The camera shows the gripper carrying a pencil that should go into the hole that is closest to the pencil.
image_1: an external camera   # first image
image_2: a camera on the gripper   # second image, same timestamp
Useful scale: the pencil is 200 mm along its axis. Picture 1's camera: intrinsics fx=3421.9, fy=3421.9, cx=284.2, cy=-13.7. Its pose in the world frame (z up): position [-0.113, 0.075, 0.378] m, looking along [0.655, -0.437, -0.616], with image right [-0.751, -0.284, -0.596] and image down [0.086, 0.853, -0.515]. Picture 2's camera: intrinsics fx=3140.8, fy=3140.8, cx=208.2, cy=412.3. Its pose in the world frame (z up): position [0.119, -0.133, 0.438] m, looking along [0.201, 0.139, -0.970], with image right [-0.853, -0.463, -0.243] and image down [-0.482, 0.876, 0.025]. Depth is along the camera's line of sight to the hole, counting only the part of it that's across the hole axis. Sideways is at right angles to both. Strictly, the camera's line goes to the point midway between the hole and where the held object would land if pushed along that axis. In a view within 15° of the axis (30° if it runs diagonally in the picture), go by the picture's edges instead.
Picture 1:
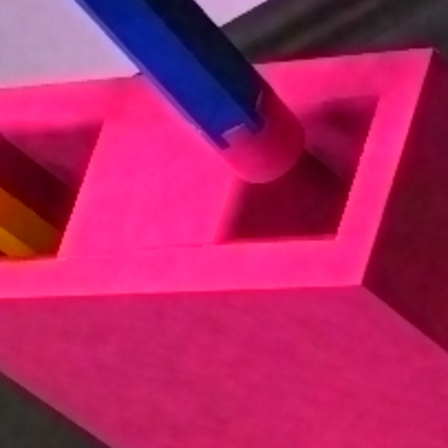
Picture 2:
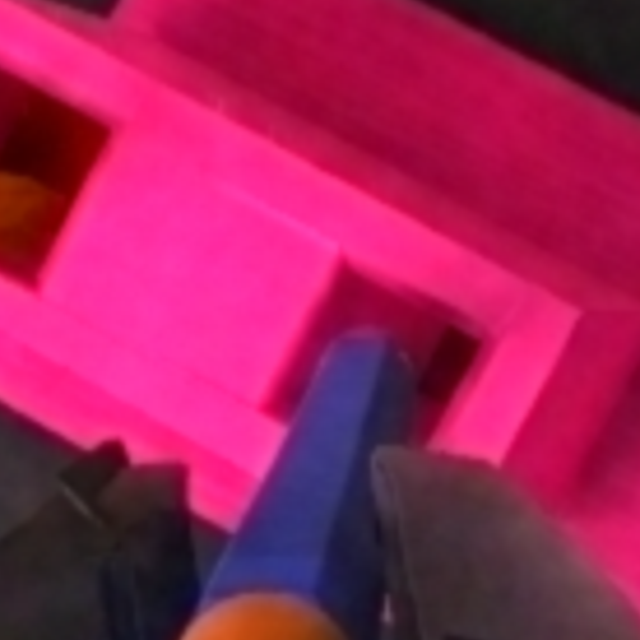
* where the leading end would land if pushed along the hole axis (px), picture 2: (377, 372)
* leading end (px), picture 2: (368, 373)
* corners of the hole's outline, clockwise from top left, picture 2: (342, 251), (498, 336), (412, 494), (259, 407)
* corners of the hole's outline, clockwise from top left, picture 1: (260, 107), (376, 97), (333, 235), (215, 241)
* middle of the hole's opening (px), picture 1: (295, 170)
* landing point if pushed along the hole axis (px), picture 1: (295, 170)

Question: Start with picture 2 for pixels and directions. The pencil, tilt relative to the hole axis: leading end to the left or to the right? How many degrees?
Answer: 9.4° left
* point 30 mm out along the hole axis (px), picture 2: (321, 376)
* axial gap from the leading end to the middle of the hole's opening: 5 mm
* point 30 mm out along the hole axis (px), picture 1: (150, 52)
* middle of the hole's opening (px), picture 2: (377, 372)
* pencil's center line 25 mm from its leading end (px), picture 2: (361, 395)

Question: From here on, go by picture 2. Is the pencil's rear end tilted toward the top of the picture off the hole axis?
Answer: no

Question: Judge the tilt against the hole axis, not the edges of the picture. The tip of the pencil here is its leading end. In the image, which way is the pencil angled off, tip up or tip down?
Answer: Tip up

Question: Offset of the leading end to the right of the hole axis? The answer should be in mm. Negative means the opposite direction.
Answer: 0

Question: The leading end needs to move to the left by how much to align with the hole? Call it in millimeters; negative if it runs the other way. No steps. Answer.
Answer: 0
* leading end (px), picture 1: (271, 151)
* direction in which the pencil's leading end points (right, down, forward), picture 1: [0.45, 0.53, 0.72]
